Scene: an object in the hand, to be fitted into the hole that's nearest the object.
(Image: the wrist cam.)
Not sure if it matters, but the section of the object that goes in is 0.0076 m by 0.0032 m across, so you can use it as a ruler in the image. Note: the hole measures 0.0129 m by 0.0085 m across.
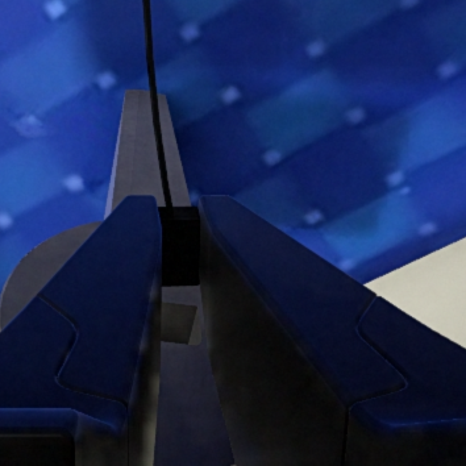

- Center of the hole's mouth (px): x=160, y=320
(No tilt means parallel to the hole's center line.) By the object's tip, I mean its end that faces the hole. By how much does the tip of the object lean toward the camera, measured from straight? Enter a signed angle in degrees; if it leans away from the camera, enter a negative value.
3°
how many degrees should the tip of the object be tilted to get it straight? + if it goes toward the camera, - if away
-3°
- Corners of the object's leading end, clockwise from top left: x=150, y=274, x=199, y=273, x=203, y=287, x=152, y=288
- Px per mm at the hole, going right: 6.4
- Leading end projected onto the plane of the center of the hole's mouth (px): x=157, y=363
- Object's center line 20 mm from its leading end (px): x=179, y=153
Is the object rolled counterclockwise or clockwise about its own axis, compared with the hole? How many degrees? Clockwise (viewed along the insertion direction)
2 degrees counterclockwise
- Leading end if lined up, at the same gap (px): x=177, y=241
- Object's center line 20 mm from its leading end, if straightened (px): x=203, y=161
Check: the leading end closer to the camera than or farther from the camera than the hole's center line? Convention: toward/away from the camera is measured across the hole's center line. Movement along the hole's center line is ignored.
Closer
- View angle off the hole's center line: 47 degrees
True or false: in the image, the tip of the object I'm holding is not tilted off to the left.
True
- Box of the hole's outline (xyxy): [119, 298, 201, 345]
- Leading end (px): x=176, y=280
